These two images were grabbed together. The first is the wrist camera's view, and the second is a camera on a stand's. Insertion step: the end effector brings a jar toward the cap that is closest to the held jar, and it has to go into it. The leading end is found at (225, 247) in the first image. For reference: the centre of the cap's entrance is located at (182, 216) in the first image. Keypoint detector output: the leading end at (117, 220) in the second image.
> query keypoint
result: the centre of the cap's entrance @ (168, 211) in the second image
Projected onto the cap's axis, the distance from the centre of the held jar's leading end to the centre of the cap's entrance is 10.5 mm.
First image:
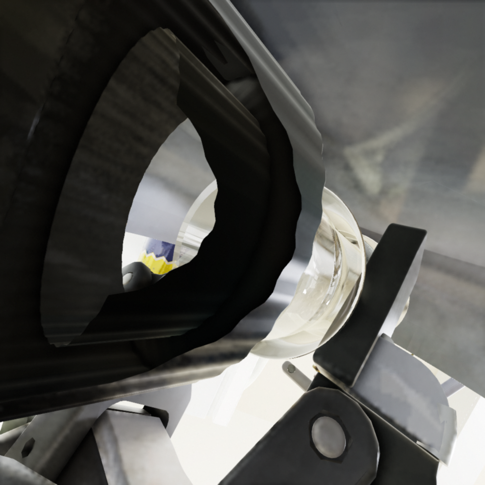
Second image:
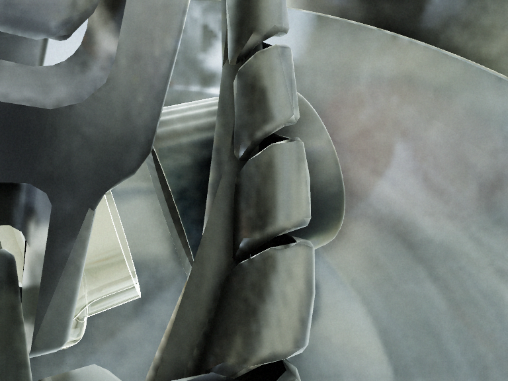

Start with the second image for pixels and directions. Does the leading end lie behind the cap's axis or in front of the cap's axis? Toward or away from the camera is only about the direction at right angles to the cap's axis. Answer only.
in front

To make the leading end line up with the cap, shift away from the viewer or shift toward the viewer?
away

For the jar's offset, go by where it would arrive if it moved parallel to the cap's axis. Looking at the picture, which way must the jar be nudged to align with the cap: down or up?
Down

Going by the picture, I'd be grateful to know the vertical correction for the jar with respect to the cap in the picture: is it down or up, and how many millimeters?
Down, 2 mm
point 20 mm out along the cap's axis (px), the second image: (74, 243)
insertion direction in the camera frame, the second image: [0.90, -0.32, 0.30]
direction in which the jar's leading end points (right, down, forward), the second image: [0.91, -0.28, 0.31]
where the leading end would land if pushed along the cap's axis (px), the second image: (166, 203)
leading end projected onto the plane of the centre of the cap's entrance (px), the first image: (177, 233)

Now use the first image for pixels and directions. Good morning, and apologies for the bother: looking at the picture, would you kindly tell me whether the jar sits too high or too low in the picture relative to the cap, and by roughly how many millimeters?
Too low, by 3 mm

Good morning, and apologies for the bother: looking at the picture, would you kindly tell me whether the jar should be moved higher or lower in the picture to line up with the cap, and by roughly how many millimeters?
Higher, by 3 mm
